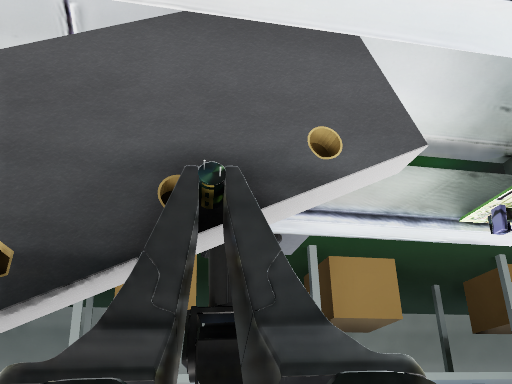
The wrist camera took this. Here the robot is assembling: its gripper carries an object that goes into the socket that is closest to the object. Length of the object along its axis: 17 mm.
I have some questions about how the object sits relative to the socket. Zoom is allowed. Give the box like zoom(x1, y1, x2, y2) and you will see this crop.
zoom(140, 110, 290, 260)
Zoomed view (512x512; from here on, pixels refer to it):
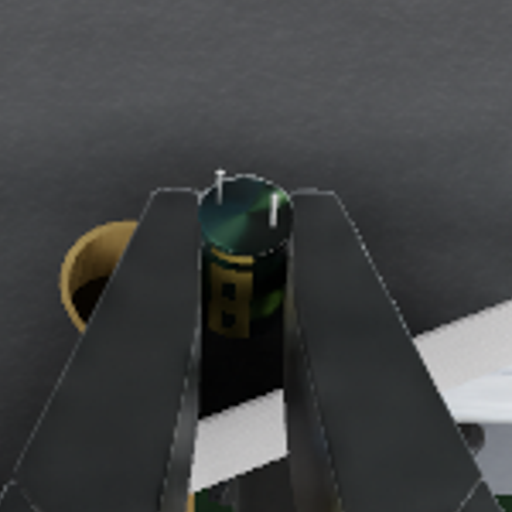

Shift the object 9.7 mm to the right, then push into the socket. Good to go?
No. That move goes the wrong way. Swing the object's tail end 10 degrees to the right and 8 degrees nearer to the camera, pivoting on its leading end. Shift the object 9.7 mm to the left. Then guide it straight in.
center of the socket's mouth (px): [131, 286]
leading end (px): [241, 302]
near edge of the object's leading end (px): [227, 340]
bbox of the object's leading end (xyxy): [194, 263, 288, 342]
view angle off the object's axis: 34 degrees
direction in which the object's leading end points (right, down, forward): [-0.10, 0.57, 0.82]
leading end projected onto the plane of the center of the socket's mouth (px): [233, 320]
